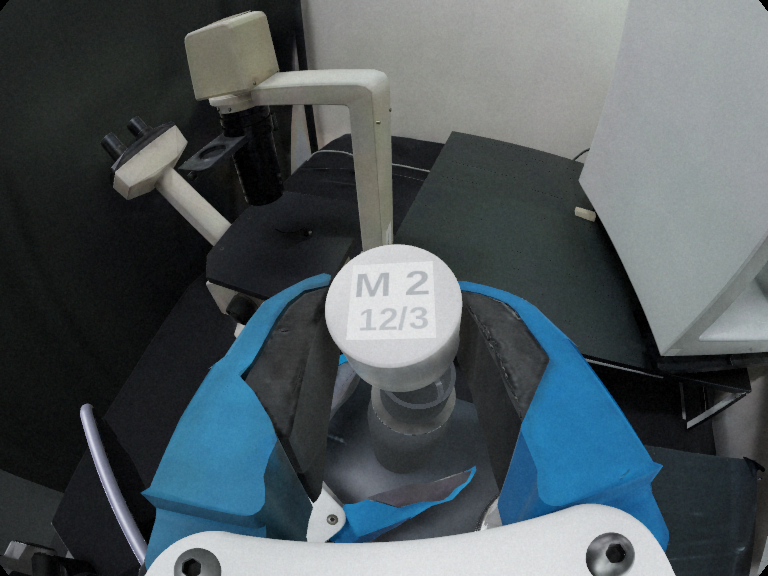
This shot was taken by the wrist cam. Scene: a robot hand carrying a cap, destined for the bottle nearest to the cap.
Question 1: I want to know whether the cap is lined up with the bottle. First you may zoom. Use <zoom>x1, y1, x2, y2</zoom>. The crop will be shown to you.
<zoom>240, 240, 480, 480</zoom>
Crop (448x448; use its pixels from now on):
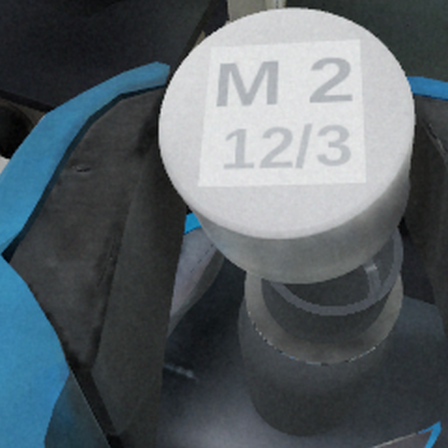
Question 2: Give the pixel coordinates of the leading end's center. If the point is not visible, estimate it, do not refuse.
(300, 176)
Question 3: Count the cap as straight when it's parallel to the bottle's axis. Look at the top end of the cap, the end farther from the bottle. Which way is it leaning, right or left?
Left
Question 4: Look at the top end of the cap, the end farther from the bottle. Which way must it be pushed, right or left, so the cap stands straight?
Right
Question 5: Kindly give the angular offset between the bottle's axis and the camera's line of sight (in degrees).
25°
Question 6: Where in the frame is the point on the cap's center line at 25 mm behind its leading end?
(284, 116)
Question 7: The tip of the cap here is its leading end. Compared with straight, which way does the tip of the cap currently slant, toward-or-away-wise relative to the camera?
Away from the camera
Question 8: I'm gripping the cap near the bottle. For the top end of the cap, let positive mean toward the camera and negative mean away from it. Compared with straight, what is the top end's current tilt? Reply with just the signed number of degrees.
11
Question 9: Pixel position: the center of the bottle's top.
(332, 247)
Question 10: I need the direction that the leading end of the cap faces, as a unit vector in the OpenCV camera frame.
[0.15, 0.50, 0.86]
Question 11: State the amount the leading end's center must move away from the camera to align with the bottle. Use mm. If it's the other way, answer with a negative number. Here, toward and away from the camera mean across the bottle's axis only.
3
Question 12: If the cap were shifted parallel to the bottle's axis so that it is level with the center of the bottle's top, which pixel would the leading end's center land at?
(295, 255)
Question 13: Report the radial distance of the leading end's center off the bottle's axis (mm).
9 mm
